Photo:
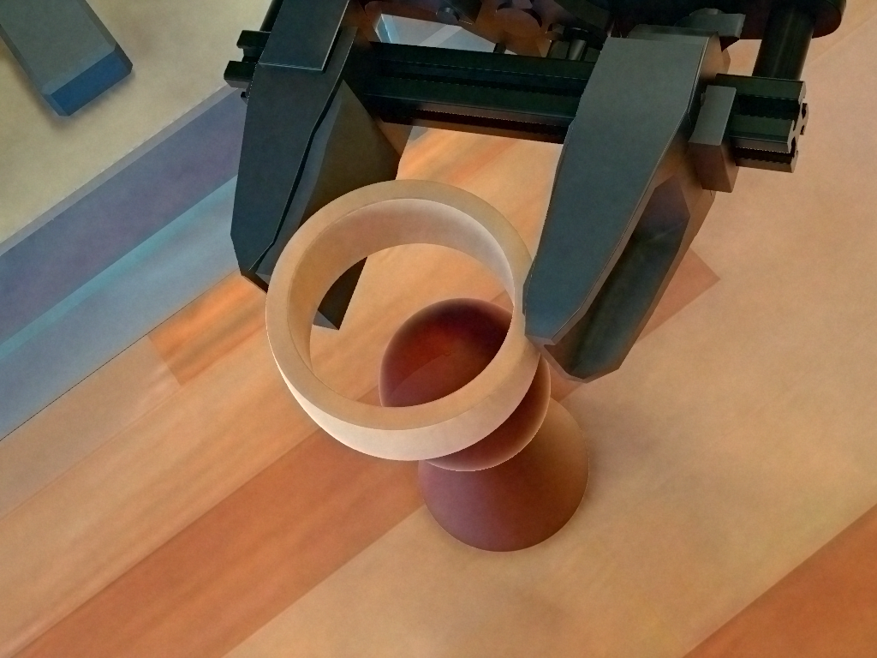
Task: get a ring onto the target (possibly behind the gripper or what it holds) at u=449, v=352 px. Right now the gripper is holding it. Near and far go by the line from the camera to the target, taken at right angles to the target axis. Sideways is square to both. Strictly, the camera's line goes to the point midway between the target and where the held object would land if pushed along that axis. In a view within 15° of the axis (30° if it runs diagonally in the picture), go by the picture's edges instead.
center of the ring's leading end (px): (413, 338)
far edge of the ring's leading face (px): (364, 236)
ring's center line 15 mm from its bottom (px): (400, 299)
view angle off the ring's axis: 24°
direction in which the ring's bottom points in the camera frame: [0.11, 0.39, 0.92]
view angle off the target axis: 23°
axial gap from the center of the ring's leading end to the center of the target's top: 10 mm
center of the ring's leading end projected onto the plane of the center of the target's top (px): (425, 360)
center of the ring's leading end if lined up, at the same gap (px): (438, 329)

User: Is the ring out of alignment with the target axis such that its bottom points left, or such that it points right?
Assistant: left

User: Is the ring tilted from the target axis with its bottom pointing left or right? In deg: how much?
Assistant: left, 4°

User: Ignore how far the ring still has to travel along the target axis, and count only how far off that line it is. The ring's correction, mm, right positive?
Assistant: 4 mm

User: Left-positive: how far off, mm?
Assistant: 4 mm
